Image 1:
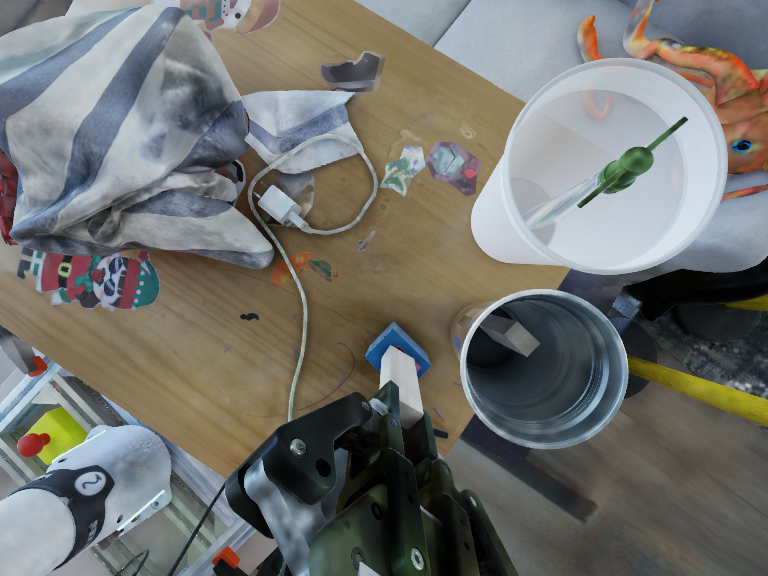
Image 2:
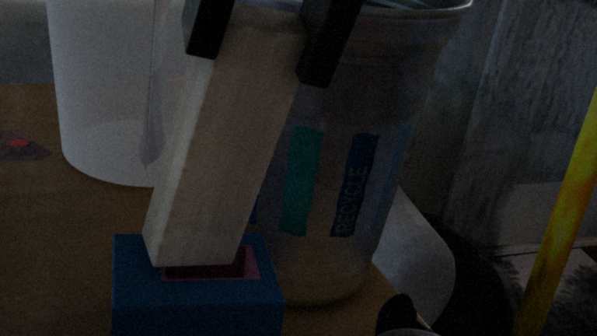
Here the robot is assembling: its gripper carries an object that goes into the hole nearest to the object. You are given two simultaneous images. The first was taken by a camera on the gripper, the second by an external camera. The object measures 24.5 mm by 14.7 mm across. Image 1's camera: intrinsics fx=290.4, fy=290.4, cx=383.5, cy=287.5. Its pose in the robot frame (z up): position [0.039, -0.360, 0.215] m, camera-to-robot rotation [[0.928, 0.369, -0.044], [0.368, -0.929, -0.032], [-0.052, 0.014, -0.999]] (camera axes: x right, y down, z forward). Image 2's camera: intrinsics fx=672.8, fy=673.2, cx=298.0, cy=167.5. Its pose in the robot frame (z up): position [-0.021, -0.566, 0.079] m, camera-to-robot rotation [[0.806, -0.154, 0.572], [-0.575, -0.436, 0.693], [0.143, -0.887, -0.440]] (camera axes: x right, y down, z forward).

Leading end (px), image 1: [397, 358]
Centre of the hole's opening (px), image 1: [402, 363]
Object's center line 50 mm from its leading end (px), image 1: [399, 390]
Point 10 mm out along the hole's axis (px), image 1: [402, 366]
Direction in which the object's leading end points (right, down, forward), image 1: [0.02, -0.22, 0.98]
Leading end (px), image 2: [186, 249]
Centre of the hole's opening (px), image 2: [208, 261]
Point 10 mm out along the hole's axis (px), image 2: [211, 233]
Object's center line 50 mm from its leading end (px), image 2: [233, 105]
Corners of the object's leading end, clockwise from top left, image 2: [140, 233], [217, 232], [232, 265], [152, 268]
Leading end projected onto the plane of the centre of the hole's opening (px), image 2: [185, 260]
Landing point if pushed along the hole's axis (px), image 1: [397, 357]
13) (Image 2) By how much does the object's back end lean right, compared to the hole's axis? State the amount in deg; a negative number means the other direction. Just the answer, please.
10
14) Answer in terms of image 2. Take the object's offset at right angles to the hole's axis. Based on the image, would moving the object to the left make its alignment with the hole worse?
Yes
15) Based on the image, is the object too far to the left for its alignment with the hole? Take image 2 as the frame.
Yes
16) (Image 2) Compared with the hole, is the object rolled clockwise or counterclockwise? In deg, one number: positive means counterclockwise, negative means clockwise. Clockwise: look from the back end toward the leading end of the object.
12
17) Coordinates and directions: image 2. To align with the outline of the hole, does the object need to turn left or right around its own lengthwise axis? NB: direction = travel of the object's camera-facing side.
Left
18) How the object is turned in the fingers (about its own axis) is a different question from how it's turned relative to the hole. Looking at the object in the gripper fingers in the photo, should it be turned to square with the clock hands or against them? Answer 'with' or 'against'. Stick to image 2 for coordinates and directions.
with
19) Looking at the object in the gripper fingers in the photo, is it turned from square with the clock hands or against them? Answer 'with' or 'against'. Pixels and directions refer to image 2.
against
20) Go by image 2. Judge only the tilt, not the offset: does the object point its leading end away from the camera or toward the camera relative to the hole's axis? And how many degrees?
Away, 6°
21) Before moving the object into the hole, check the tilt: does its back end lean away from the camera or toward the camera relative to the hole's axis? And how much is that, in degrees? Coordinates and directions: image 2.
Toward, 6°
